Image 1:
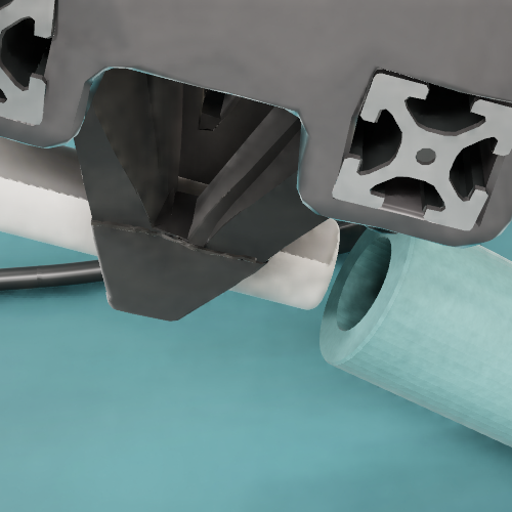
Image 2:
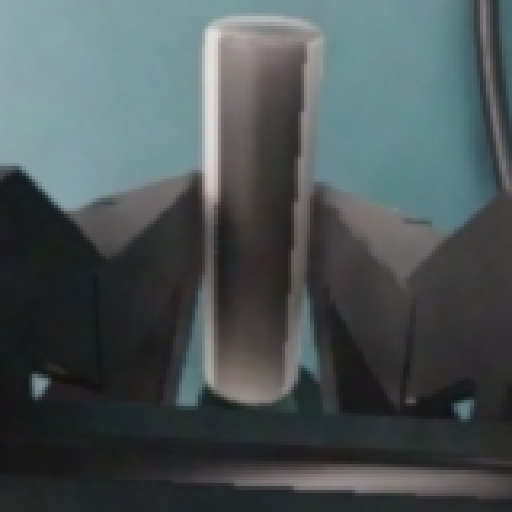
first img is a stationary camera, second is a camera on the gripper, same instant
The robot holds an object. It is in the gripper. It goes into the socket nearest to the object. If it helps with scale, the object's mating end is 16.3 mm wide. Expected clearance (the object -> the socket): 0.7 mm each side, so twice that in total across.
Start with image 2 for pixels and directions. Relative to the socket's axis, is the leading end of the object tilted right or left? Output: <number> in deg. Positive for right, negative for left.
1
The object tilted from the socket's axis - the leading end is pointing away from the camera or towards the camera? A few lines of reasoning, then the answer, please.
If it were straight, the object would be seen about 40° from end-on
It's seen about 53° from end-on
Its back end leans 53 - 40 = 13° away from the camera, so its leading end points towards the camera
=> Towards
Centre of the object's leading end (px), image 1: (327,266)
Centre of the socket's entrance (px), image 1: (363,283)
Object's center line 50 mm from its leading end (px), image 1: (34,187)
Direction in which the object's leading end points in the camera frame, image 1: [0.96, 0.25, 0.14]
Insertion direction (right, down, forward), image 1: [0.87, 0.41, 0.27]
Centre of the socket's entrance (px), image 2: (246,405)
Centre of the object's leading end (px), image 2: (250,379)
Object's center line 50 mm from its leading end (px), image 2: (265,90)
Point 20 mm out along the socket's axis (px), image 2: (252,327)
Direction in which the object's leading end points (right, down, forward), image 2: [-0.03, 0.87, 0.50]
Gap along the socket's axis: 6.9 mm
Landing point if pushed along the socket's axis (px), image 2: (248,403)
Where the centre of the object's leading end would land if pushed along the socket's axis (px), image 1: (362,283)
